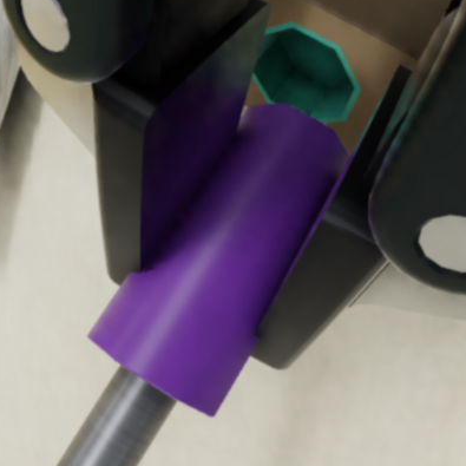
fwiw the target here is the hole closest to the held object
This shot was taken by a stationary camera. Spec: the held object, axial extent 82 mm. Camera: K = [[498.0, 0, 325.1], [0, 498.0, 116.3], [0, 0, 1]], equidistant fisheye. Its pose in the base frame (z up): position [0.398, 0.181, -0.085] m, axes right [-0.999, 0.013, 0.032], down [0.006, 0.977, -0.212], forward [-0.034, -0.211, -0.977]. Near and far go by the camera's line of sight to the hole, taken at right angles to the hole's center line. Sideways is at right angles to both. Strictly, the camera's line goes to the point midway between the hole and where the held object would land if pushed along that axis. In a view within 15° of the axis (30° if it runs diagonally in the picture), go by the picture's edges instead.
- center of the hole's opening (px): (300, 77)
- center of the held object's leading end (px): (299, 145)
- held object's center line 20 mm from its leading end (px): (225, 261)
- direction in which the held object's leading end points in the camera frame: [0.44, -0.71, 0.54]
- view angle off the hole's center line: 46.5°
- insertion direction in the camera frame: [0.40, -0.63, 0.66]
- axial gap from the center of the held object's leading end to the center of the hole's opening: 14.6 mm
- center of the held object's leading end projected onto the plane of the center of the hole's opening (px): (338, 85)
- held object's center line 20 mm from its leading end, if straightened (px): (228, 255)

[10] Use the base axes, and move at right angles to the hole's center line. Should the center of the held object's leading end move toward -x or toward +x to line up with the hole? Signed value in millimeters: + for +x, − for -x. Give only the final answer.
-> 6.3

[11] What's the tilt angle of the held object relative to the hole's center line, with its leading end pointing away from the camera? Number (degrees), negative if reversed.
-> -8.3

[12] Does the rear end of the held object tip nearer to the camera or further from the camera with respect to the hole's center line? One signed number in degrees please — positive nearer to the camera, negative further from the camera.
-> -8.3

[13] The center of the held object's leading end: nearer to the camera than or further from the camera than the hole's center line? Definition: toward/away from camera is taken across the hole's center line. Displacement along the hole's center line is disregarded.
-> nearer

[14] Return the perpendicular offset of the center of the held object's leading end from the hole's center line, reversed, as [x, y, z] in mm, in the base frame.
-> [6.3, -2.0, -2.3]

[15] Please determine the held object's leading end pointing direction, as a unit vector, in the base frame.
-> [-0.47, -0.80, -0.37]
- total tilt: 8.4°
